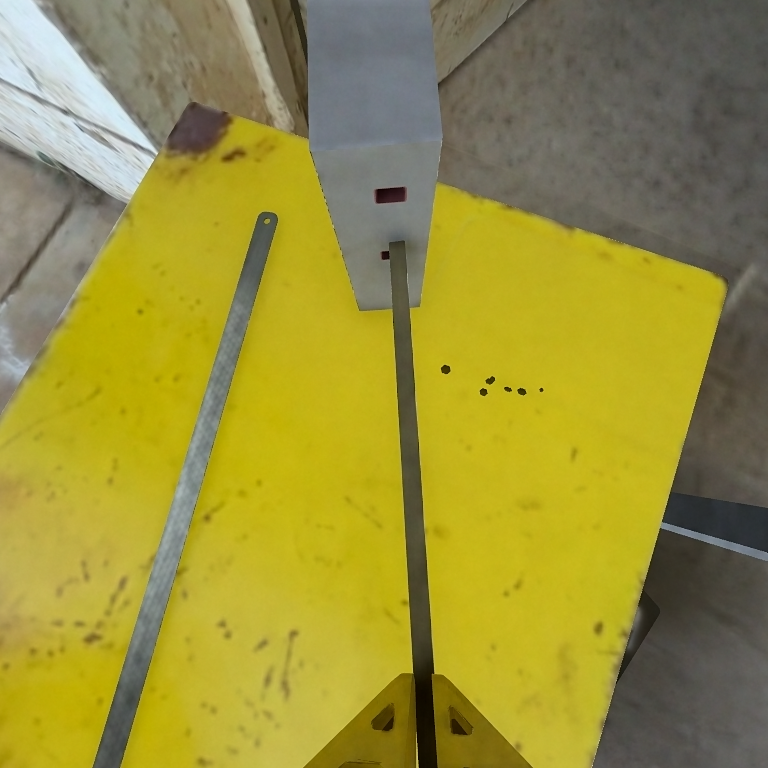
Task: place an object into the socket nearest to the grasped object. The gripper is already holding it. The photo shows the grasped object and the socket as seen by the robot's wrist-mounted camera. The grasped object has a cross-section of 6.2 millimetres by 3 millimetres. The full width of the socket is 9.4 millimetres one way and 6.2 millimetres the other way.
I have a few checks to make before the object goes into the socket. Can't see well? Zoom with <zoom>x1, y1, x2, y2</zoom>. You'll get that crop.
<zoom>330, 220, 460, 350</zoom>
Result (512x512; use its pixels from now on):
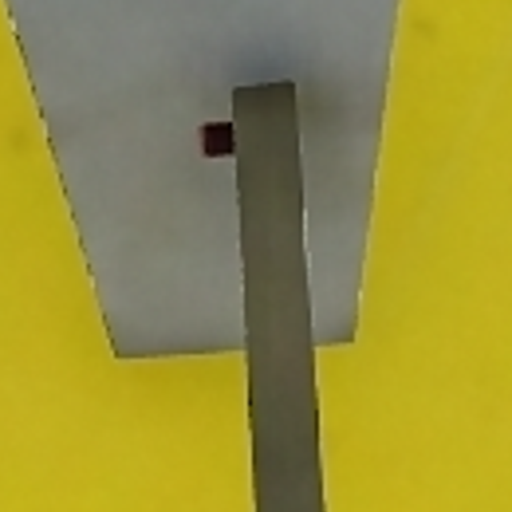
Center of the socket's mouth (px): (248, 137)
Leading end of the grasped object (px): (263, 90)
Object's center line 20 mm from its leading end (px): (276, 284)
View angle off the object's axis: 56 degrees
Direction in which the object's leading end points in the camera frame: [-0.05, -0.98, 0.20]
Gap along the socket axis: 1 mm
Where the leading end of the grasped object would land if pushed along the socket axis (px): (263, 80)

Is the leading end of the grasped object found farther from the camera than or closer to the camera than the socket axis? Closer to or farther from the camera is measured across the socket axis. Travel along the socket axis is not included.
Closer

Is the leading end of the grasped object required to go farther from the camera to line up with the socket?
Yes

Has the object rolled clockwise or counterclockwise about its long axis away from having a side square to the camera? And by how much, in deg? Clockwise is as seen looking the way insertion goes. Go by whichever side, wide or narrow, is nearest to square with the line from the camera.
Can't tell exactly from this view: somewhere between 2 degrees clockwise and 26 degrees counterclockwise. A closer look or another angle would help.

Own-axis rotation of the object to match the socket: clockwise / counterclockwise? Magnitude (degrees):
Hard to tell from this view: probably between 21 degrees clockwise and 7 degrees counterclockwise. I'd look again from closer, or from another side.

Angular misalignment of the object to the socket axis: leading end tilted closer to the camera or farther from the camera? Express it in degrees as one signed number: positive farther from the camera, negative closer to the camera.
1
